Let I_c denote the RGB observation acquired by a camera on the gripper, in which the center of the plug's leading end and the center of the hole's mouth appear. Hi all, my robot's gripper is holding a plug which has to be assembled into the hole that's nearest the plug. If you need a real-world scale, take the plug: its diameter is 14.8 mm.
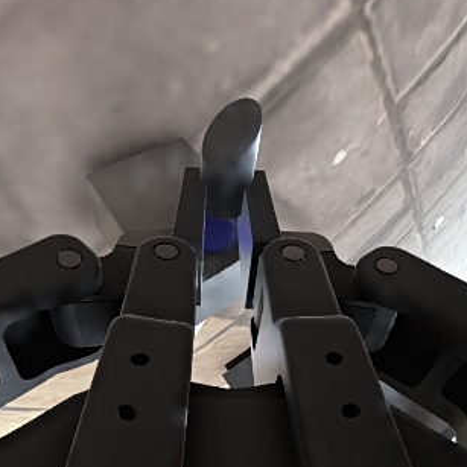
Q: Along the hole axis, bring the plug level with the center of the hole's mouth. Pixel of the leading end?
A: (220, 228)
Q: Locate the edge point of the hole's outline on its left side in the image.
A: (186, 228)
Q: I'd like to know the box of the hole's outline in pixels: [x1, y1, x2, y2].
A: [186, 213, 234, 251]
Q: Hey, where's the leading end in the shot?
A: (223, 205)
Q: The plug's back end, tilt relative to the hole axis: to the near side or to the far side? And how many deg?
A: far side, 0.3°
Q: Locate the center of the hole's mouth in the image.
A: (210, 231)
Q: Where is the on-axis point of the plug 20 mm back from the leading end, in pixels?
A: (228, 157)
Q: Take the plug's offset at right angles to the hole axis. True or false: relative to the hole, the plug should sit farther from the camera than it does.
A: False
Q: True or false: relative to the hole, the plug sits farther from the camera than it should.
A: True
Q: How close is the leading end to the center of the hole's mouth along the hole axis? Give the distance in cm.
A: 1.2 cm
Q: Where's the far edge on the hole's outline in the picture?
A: (212, 213)
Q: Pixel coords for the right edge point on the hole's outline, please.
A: (234, 233)
